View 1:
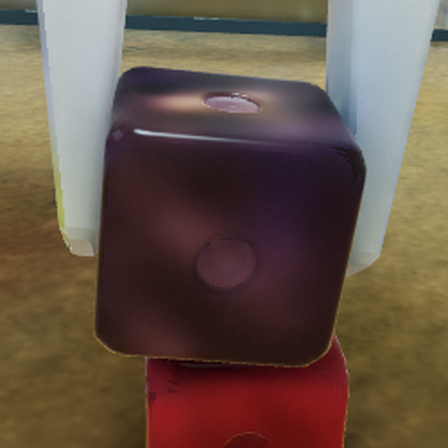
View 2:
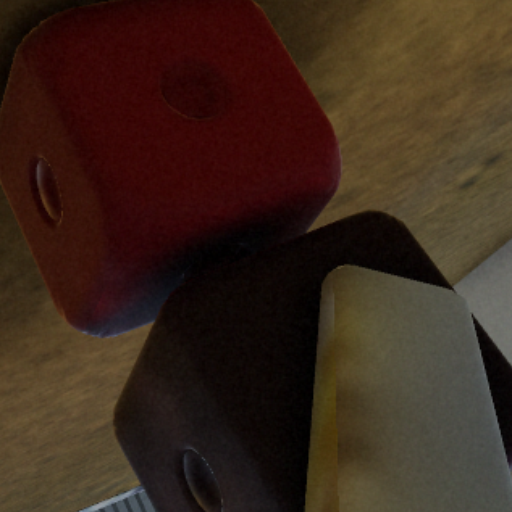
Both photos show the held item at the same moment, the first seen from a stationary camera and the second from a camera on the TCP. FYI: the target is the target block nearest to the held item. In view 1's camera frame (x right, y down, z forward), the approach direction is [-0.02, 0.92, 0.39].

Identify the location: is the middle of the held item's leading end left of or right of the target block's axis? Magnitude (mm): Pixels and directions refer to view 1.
5.9 mm left
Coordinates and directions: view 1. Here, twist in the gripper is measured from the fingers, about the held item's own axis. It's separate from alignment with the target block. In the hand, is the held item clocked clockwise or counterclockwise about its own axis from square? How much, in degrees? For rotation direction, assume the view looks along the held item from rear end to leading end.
1 degree counterclockwise
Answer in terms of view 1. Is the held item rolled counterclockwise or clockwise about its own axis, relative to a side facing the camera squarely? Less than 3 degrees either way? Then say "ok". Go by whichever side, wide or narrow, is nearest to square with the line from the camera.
Counterclockwise
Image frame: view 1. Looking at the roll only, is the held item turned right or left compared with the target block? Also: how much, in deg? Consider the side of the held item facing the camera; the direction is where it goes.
1 degree left
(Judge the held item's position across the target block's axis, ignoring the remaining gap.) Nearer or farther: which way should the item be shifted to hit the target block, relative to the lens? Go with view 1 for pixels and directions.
Farther
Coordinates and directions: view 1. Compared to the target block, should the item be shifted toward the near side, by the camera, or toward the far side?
Toward the far side, 4.6 mm.
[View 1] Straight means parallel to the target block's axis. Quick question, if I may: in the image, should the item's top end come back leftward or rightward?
It should come back 5° leftward.
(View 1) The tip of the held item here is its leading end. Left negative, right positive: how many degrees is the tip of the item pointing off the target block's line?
-5°
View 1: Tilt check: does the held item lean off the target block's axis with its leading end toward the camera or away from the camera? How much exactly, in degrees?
3 degrees away
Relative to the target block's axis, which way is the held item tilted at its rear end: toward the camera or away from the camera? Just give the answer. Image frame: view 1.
Toward
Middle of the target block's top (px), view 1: (240, 317)
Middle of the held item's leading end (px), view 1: (205, 305)
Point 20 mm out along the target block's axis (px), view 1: (244, 211)
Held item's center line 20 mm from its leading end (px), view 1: (219, 197)
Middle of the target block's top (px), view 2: (215, 264)
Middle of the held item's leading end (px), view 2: (241, 306)
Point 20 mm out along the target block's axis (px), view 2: (288, 405)
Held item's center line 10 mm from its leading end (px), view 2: (282, 369)
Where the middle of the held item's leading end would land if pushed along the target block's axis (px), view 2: (226, 277)
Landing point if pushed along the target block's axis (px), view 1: (205, 329)
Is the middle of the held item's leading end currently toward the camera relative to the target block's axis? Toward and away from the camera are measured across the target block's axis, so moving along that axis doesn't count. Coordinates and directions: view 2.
No
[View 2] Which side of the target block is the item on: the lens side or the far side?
the far side
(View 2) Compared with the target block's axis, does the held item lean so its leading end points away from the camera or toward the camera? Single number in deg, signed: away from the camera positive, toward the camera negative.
+3
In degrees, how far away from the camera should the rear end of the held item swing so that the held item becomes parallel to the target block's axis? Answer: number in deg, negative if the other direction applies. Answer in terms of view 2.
+3
